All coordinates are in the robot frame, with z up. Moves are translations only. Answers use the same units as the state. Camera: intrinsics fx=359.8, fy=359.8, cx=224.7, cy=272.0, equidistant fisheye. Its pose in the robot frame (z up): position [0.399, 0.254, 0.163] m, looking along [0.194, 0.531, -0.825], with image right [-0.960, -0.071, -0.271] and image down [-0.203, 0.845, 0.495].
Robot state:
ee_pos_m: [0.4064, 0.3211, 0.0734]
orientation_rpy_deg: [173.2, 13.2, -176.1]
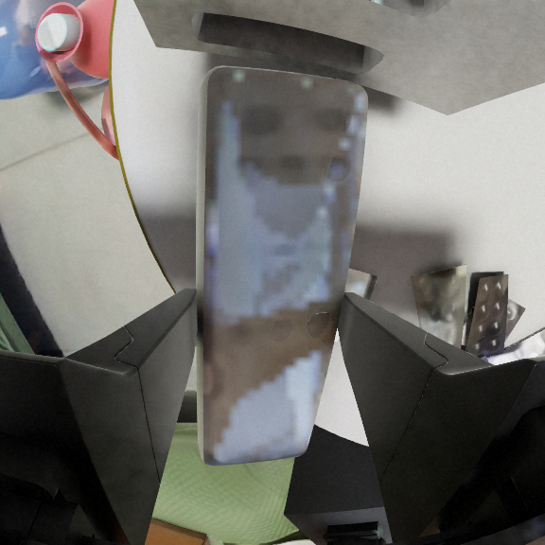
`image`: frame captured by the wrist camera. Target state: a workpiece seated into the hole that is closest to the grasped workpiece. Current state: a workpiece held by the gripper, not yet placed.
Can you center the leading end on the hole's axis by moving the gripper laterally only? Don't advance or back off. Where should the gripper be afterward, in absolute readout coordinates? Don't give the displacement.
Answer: [0.4062, 0.3173, 0.0830]
